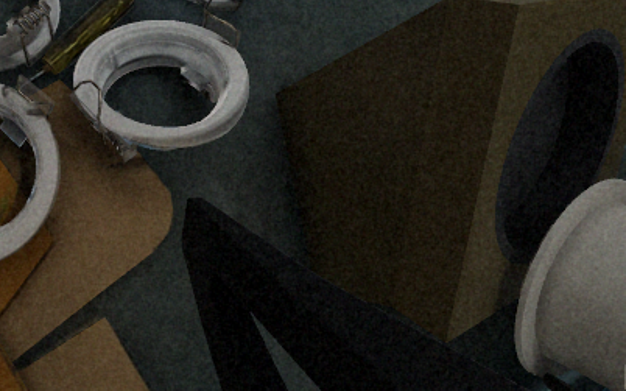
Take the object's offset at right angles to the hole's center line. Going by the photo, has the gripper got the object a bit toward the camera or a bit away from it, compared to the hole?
A bit away from the camera, 22.0 mm.
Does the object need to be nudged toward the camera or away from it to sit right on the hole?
Toward it
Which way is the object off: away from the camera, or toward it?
away
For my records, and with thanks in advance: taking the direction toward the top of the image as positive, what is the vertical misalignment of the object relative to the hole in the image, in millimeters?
-32.5 mm
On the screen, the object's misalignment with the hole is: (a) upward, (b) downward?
(b) downward
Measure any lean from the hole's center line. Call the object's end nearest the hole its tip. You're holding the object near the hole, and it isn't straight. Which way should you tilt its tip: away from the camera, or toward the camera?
toward
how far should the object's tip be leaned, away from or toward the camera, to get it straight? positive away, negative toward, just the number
-5°
